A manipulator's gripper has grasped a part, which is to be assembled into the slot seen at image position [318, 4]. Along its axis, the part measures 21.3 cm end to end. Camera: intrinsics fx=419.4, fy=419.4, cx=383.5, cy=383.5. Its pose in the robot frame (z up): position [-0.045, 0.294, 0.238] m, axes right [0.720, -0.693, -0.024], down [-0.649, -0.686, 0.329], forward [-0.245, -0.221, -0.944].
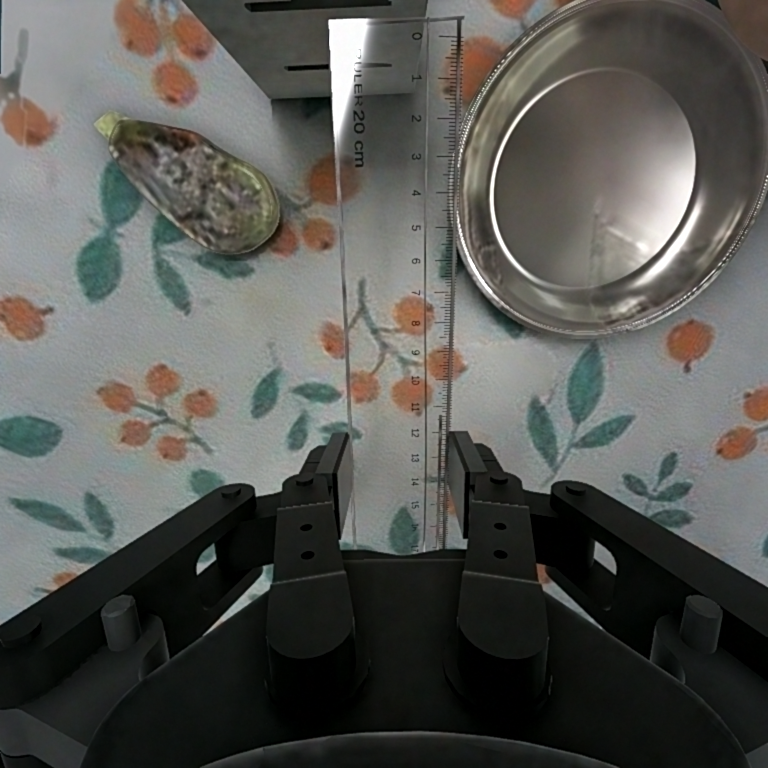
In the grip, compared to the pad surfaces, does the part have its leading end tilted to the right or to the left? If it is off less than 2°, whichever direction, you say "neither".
neither

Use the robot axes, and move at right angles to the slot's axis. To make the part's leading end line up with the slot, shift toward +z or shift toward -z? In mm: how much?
3.6 mm -z

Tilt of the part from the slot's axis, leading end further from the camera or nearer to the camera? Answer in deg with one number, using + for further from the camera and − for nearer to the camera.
2

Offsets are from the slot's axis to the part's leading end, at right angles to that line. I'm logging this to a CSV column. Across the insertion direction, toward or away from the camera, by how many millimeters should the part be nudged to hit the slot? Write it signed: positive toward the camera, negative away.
-5.0

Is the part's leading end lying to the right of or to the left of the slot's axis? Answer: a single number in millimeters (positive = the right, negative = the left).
21.2

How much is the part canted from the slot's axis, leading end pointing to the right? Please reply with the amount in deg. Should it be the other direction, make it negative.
1

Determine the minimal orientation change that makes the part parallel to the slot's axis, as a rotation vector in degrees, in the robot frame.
[1, -1, 0]

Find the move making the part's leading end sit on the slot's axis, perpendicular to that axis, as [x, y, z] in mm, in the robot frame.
[-15.9, 14.4, -3.6]

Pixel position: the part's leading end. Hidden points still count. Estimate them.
(395, 17)

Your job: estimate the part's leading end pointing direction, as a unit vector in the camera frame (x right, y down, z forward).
[-0.02, -0.95, -0.30]

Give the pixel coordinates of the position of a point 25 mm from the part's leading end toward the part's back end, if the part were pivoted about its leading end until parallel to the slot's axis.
(397, 121)

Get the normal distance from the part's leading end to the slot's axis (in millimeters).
21.8
